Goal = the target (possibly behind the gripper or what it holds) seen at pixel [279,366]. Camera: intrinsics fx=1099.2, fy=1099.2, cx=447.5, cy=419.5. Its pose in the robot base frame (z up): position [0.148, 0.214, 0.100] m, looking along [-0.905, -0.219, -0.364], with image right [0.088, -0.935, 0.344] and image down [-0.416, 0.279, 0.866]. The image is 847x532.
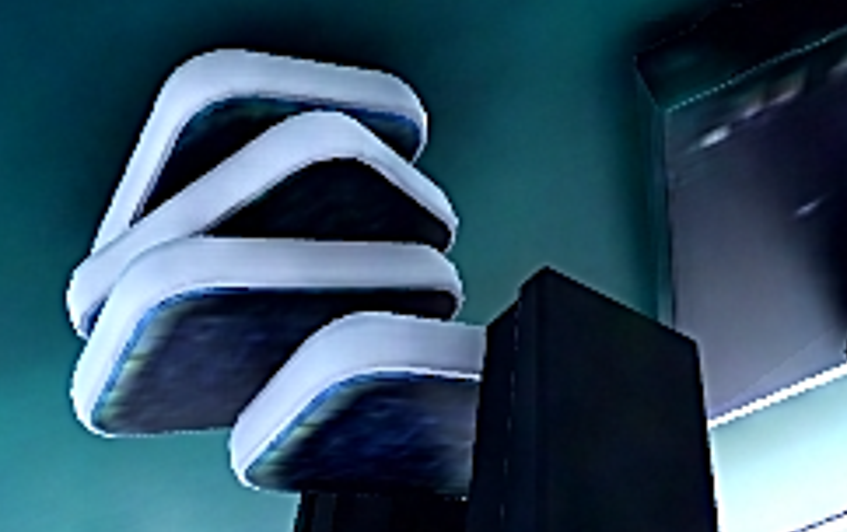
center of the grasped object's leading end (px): (428, 374)
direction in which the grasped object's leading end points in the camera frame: [-0.17, -0.90, 0.39]
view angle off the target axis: 63°
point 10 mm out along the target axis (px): (301, 431)
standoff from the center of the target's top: 8 mm
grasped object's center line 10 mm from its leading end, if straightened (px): (454, 439)
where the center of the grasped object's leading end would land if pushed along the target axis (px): (407, 321)
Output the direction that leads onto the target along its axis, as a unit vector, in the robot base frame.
[0.00, 0.00, -1.00]
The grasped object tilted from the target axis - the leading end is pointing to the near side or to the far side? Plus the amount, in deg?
1° to the far side
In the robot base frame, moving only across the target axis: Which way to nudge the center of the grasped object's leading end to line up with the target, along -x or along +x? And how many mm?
3 mm -x
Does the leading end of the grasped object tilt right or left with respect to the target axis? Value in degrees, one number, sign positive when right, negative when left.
10
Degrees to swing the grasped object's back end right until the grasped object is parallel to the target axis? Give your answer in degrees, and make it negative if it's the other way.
10
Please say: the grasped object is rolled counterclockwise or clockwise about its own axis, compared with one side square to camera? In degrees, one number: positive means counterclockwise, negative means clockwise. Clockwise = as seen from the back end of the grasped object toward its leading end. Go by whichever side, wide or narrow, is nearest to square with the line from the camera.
-35
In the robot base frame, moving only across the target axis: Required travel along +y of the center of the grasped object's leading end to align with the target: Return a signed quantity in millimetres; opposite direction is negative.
18
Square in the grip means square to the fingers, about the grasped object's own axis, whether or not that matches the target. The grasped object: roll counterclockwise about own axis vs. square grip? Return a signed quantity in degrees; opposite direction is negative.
0
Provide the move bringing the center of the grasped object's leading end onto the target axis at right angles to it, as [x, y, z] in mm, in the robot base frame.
[-2.7, 18.2, 0.0]
